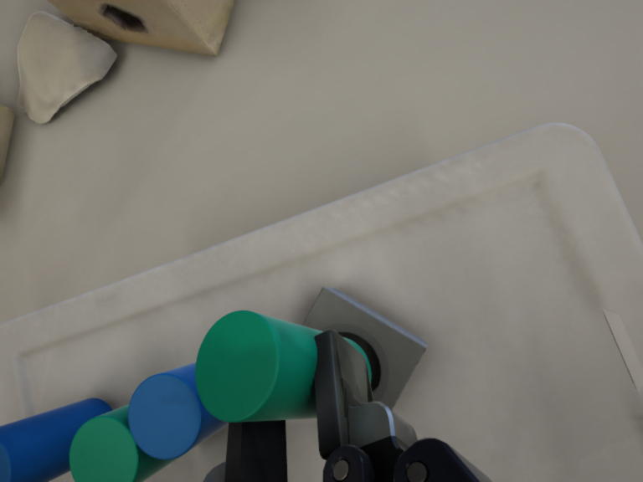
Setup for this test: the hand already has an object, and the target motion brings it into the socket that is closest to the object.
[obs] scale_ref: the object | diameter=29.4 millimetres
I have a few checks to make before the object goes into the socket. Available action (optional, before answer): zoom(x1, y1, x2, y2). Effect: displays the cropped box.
zoom(230, 242, 470, 482)
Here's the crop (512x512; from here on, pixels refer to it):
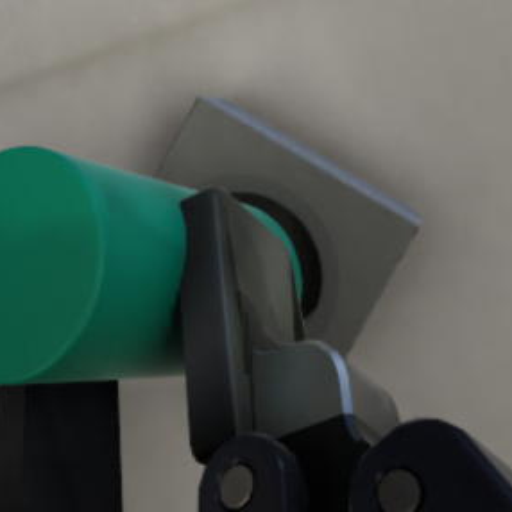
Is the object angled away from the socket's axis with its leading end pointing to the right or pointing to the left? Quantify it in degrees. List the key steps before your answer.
Leading end at (227, 285)
50 mm back along its center line: (52, 265)
If it were straight, that would be at (149, 351)
The difference has a component of 106.4 px to the left
At about 7.28 px/mm, that's 106.4 / 7.28 = 14.6 mm
Its rear end leans asin(14.6 / 50) = 17° that way, so its leading end points to the right
So: Right, 17 deg
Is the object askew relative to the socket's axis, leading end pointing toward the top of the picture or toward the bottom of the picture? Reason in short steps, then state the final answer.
Leading end at (227, 285)
50 mm back along its center line: (52, 265)
If it were straight, that would be at (149, 351)
The difference has a component of 76.8 px toward the top of the picture
At about 7.91 px/mm, that's 76.8 / 7.91 = 9.7 mm
Its rear end leans asin(9.7 / 50) = 11° that way, so its leading end points toward the bottom of the picture
So: Down
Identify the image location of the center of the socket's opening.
(240, 273)
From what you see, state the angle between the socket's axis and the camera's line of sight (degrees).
14 deg
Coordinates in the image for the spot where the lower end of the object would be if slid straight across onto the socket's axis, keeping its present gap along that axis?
(228, 283)
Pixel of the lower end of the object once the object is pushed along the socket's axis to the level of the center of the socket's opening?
(239, 275)
